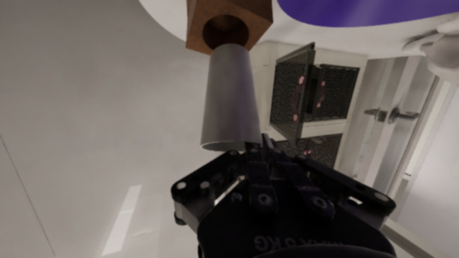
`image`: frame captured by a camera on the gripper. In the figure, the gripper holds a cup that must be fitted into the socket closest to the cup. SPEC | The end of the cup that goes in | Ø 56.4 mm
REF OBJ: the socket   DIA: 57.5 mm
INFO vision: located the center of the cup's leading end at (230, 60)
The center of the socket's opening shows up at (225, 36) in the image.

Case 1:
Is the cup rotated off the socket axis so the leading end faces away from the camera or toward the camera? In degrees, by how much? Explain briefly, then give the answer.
If it were straight, the cup would be seen about 54° from end-on
It's seen about 48° from end-on
Its back end leans 54 - 48 = 6° toward the camera, so its leading end points away from the camera
Answer: Away, 6 degrees
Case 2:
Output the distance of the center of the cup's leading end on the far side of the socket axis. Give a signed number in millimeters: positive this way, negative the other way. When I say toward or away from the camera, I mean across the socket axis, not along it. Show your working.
Leading end at (230, 60), socket at (225, 36)
Gap along the axis ≈ 24.6 mm
Pushed straight in, it lands at (230, 43)
Its miss has a component of 7.1 px away from the camera
Scale that way ≈ 0.62 px/mm
Offset = 7.1 / 0.62 = 11.5 mm
Answer: 11.5
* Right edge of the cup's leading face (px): (250, 60)
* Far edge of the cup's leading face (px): (229, 73)
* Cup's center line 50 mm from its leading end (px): (230, 95)
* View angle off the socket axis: 47 degrees
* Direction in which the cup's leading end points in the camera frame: [-0.01, -0.96, 0.29]
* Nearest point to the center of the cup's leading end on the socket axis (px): (225, 54)
